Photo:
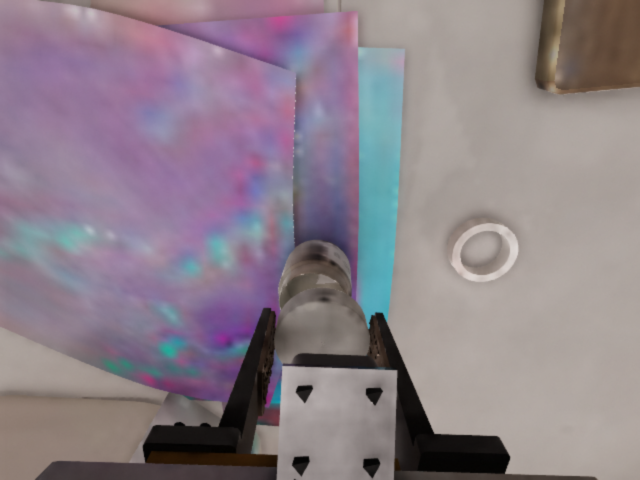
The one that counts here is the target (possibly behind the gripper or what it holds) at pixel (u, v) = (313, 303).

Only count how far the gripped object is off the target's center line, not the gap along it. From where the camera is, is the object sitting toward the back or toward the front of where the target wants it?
front
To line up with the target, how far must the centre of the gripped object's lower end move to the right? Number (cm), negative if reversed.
-0.64
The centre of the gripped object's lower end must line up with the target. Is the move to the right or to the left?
left
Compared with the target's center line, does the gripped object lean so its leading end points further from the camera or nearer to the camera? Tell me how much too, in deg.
further, 2°
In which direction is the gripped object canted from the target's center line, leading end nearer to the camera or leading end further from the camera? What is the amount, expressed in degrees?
further, 2°
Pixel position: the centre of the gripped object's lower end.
(321, 326)
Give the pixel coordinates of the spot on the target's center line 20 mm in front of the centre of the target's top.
(311, 321)
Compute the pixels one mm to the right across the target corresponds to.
1.6
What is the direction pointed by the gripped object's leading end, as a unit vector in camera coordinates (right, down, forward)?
[-0.01, -0.34, 0.94]
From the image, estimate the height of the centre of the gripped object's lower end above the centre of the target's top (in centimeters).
3.09 cm
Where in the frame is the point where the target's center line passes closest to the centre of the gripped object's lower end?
(309, 332)
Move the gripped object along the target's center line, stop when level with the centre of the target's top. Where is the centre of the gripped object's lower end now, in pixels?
(324, 297)
